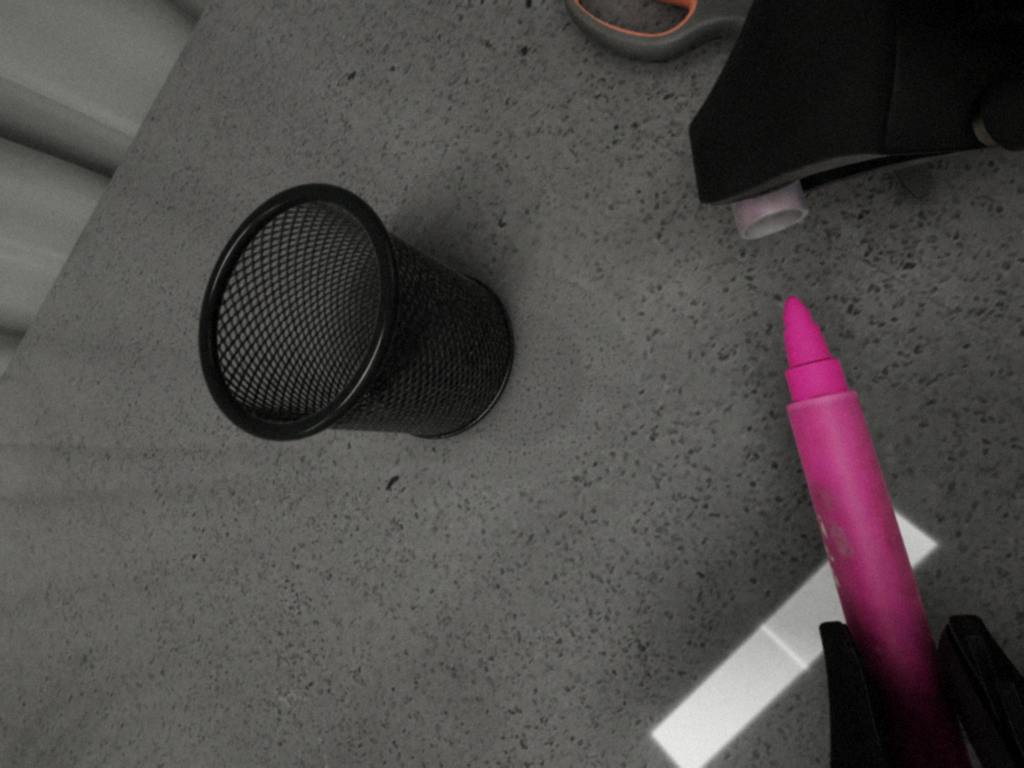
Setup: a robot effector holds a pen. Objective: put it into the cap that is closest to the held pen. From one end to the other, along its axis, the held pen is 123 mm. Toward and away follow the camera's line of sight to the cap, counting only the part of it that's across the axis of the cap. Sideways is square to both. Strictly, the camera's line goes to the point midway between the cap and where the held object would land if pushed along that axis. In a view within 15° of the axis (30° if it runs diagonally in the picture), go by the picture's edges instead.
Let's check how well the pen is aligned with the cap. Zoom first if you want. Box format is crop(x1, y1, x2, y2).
crop(610, 180, 870, 440)
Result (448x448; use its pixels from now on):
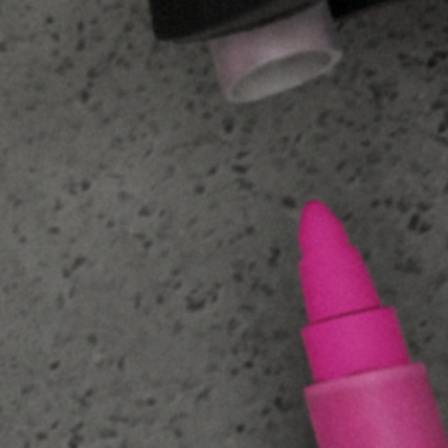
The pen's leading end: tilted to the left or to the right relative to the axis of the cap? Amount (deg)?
0°
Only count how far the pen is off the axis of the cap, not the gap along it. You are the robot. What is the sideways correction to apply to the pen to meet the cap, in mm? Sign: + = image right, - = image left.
+0.8 mm
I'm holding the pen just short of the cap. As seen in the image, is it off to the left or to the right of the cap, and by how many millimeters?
To the left, 0.8 mm
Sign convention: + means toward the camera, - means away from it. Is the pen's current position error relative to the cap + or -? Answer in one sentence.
The error is -.
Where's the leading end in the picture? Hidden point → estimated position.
(311, 200)
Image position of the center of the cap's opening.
(280, 75)
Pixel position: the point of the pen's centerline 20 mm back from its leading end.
(352, 339)
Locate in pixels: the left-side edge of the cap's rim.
(231, 93)
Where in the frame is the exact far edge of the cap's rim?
(284, 89)
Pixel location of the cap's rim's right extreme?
(331, 56)
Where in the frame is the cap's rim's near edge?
(275, 61)
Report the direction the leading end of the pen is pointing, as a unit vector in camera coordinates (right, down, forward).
[-0.19, -0.97, 0.16]
